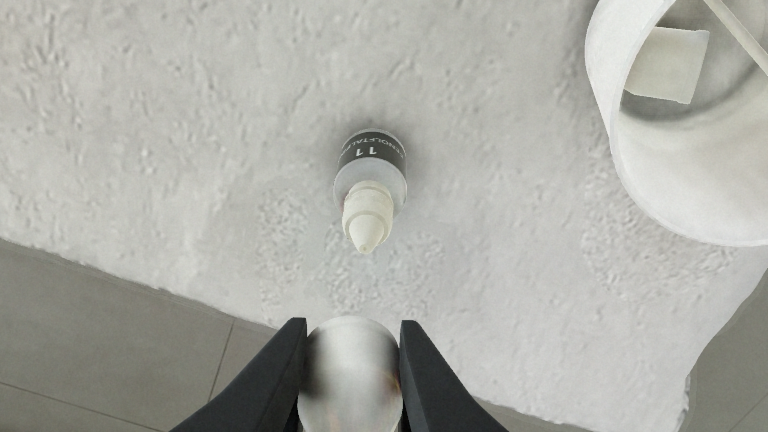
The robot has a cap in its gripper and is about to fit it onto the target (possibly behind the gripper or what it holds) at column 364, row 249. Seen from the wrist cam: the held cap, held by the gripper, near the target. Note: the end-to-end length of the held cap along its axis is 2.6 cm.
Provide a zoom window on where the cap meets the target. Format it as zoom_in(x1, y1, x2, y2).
zoom_in(200, 172, 460, 432)
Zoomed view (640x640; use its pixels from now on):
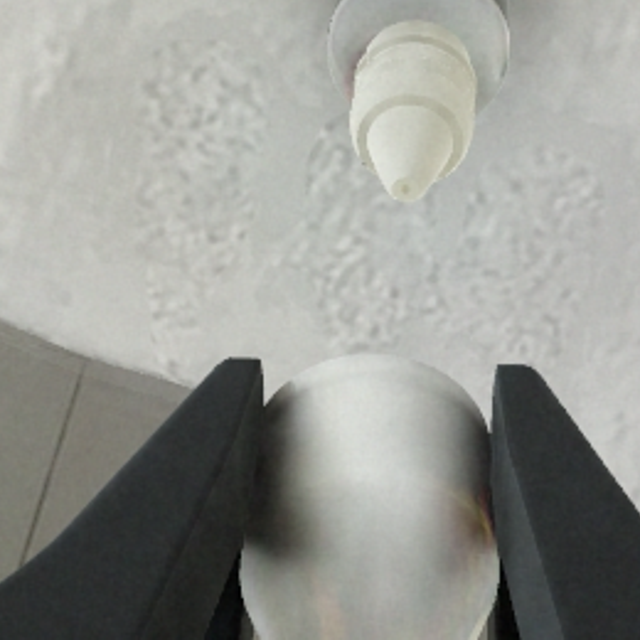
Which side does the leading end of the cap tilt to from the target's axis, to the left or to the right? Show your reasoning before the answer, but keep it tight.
Leading end at (370, 452)
10 mm back along its center line: (370, 536)
If it were straight, that would be at (357, 546)
The difference has a component of 11.8 px to the right
At about 13.45 px/mm, that's 11.8 / 13.45 = 0.9 mm
Its rear end leans asin(0.9 / 10) = 5° that way, so its leading end points to the left
=> Left
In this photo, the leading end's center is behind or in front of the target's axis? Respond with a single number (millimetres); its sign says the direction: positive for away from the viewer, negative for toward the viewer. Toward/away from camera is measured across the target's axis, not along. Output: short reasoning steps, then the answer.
Leading end at (370, 452), target at (405, 189)
Gap along the axis ≈ 35.5 mm
Pushed straight on, it lands at (406, 209)
Its miss has a component of 19.1 px away from the viewer
Scale that way ≈ 8.22 px/mm
Offset = 19.1 / 8.22 = 2.3 mm
=> 2.3
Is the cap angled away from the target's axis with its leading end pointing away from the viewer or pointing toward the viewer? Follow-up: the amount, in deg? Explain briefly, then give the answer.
Leading end at (370, 452)
10 mm back along its center line: (370, 536)
If it were straight, that would be at (357, 546)
The difference has a component of 11.0 px toward the viewer
At about 9.65 px/mm, that's 11.0 / 9.65 = 1.1 mm
Its rear end leans asin(1.1 / 10) = 6° that way, so its leading end points away from the viewer
=> 6° away
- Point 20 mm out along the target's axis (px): (387, 310)
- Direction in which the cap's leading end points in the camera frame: [-0.05, -0.40, 0.91]
